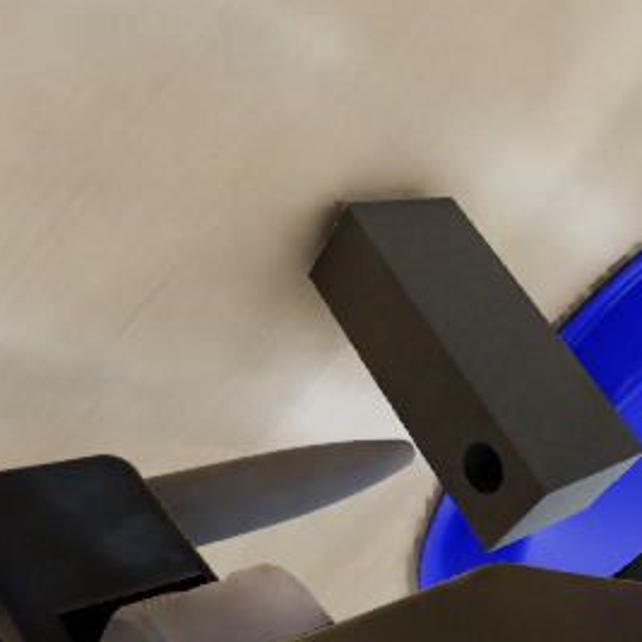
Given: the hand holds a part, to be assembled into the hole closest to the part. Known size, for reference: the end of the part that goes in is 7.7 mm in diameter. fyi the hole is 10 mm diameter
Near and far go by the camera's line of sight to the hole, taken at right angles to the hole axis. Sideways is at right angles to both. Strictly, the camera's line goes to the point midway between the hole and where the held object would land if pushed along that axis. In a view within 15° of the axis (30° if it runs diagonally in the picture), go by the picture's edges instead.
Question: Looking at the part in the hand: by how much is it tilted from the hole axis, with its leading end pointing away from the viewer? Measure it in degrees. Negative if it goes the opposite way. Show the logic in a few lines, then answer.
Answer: If it were straight, the part would be seen about 50° from end-on
It's seen about 41° from end-on
Its rear end leans 50 - 41 = 9° toward the viewer, so its leading end points away from the viewer
=> 9

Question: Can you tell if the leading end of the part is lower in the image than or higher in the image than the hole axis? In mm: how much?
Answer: Higher, 6.7 mm

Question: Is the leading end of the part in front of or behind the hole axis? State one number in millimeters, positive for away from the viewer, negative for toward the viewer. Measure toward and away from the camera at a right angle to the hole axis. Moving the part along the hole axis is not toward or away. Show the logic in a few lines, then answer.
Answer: Leading end at (407, 451), hole at (482, 468)
Gap along the axis ≈ 22.3 mm
Pushed straight in, it lands at (500, 423)
Its miss has a component of 30.9 px toward the viewer
Scale that way ≈ 3.92 px/mm
Offset = 30.9 / 3.92 = 7.9 mm
=> -7.9

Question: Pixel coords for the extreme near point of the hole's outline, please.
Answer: (501, 462)

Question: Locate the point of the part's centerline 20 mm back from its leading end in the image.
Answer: (320, 476)

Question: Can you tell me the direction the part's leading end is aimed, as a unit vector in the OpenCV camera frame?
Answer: [0.66, 0.00, 0.76]

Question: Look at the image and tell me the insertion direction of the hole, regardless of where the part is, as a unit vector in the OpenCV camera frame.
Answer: [0.76, -0.06, 0.64]

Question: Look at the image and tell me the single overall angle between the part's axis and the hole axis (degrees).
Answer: 10°
